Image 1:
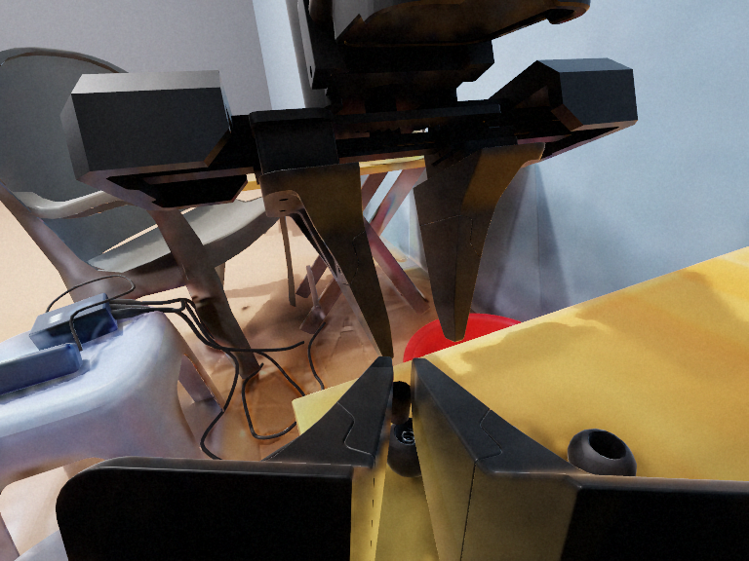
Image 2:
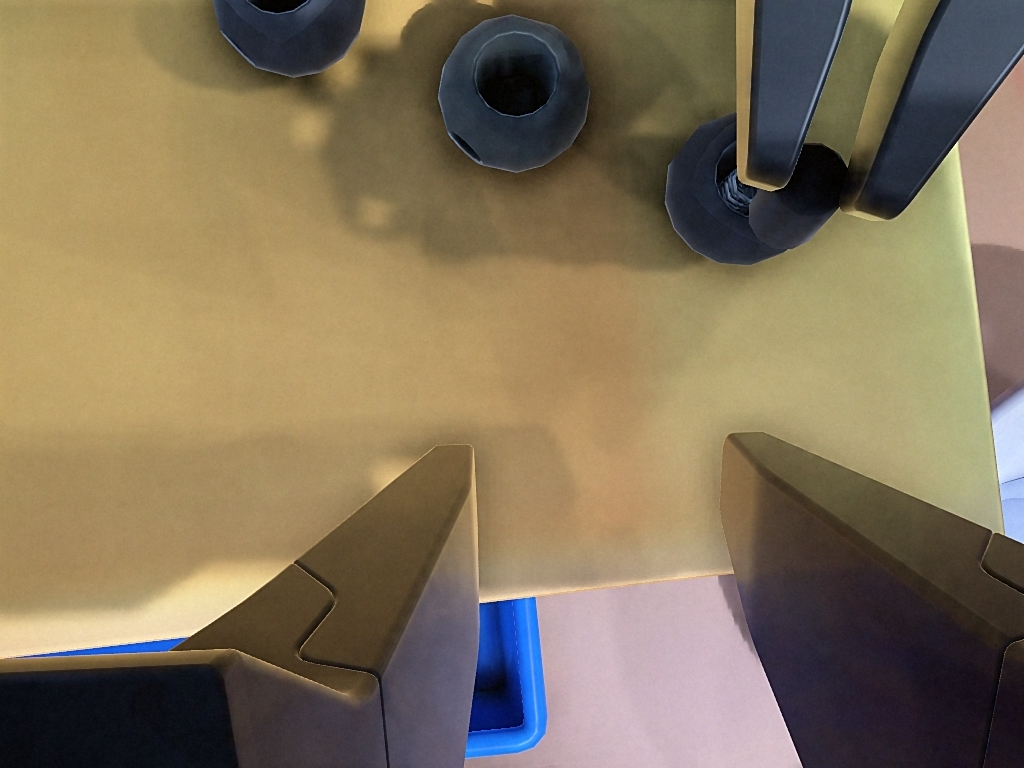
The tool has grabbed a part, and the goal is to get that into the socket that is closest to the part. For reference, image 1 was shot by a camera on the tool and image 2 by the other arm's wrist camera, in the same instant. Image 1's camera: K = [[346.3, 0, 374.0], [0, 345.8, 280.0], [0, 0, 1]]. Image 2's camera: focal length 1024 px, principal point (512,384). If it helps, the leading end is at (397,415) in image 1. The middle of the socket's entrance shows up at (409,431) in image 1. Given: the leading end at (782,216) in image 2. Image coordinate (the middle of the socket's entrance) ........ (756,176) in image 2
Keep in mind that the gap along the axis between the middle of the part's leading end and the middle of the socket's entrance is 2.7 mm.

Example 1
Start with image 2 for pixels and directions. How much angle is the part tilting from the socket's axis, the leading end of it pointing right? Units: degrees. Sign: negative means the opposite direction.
+4
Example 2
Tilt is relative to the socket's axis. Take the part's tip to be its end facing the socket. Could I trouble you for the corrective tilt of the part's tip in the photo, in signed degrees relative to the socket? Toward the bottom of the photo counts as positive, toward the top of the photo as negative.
-7°
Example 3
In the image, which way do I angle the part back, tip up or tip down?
Tip up
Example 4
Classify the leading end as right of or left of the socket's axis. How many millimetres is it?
Right, 2.1 mm
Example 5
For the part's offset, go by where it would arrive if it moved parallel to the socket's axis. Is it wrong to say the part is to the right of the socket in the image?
No
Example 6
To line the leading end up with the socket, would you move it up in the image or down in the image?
Up
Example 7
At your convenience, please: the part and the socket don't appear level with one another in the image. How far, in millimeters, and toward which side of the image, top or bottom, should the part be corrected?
Toward the top, 5.1 mm
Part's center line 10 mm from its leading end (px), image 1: (399,395)
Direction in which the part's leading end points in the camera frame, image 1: [-0.03, 0.83, 0.55]
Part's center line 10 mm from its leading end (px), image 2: (805,186)
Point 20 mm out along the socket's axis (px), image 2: (814,127)
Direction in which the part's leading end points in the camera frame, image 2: [0.03, 0.14, 0.99]
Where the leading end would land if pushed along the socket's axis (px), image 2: (775,221)
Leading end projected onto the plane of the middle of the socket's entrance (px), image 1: (397,420)
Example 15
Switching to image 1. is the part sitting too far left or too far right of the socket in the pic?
too far left
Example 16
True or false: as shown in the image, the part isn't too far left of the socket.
False
